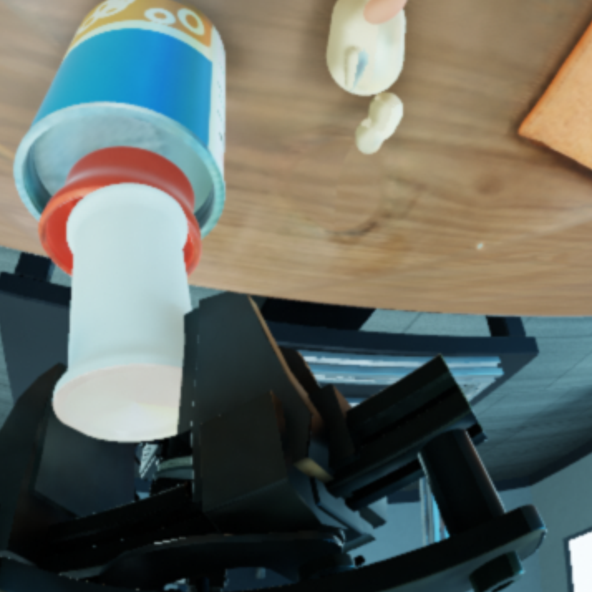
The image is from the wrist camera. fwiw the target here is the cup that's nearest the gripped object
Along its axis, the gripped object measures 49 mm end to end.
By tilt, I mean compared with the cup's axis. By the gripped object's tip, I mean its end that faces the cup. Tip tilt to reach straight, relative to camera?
9.4° toward the camera.
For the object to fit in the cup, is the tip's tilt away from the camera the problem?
Yes
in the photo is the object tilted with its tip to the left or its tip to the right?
left
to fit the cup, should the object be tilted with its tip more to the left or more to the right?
right
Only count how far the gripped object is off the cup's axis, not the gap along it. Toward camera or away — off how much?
21.4 mm toward the camera.
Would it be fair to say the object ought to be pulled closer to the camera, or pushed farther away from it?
pushed
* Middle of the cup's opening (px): (118, 248)
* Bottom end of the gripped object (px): (126, 229)
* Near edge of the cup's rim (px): (128, 198)
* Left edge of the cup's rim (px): (44, 231)
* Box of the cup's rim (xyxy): [45, 196, 193, 290]
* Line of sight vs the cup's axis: 52.5 deg
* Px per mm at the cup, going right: 3.5
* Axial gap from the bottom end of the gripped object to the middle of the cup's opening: 10.2 mm
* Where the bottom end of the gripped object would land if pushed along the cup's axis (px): (133, 199)
